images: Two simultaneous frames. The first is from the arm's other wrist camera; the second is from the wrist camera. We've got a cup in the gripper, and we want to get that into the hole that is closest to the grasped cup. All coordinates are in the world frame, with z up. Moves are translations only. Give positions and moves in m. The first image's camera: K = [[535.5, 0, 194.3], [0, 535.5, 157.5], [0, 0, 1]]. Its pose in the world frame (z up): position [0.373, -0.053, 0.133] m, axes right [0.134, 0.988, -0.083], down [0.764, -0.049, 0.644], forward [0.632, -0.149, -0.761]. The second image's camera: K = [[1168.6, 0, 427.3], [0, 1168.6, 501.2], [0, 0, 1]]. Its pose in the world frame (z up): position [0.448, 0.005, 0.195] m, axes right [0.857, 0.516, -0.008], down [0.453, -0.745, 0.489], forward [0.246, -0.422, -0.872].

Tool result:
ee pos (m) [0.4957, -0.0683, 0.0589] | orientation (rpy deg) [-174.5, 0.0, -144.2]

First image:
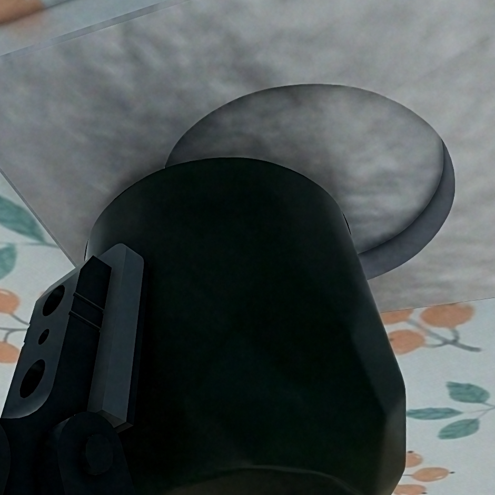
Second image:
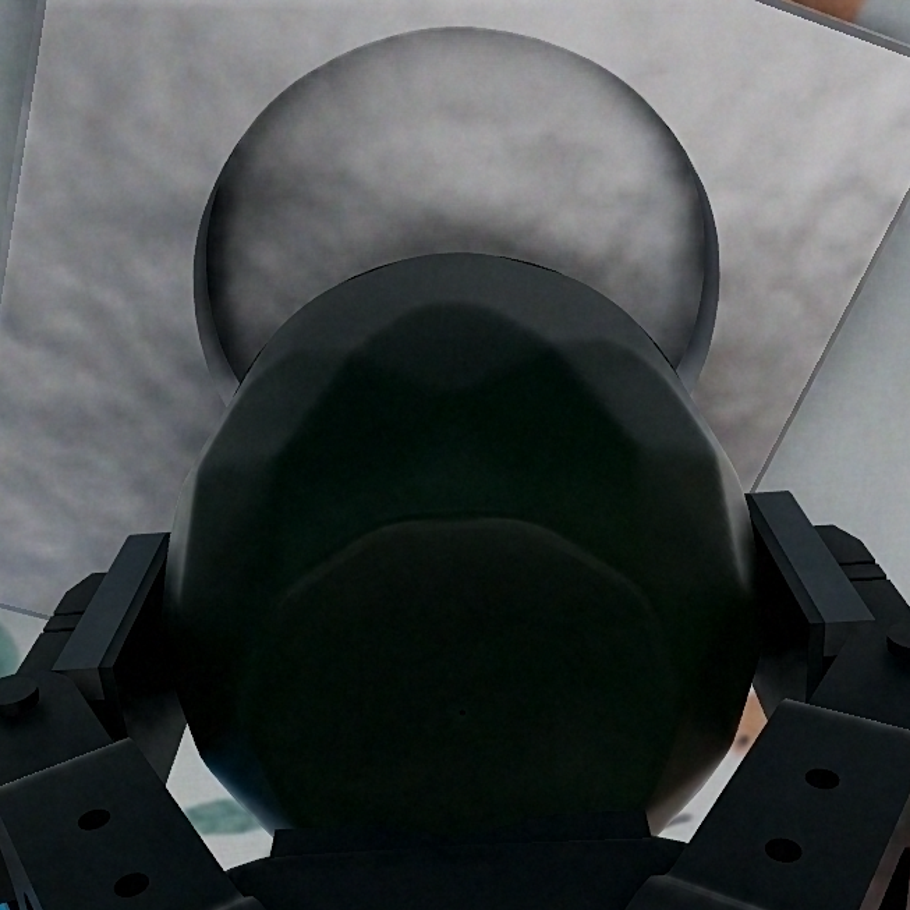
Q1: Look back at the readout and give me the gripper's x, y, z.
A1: [0.4957, -0.0683, 0.0589]
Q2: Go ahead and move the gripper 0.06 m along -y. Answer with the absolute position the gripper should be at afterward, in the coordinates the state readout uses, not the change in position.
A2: [0.4957, -0.1283, 0.0589]
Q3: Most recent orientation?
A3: [-174.5, 0.0, -144.2]
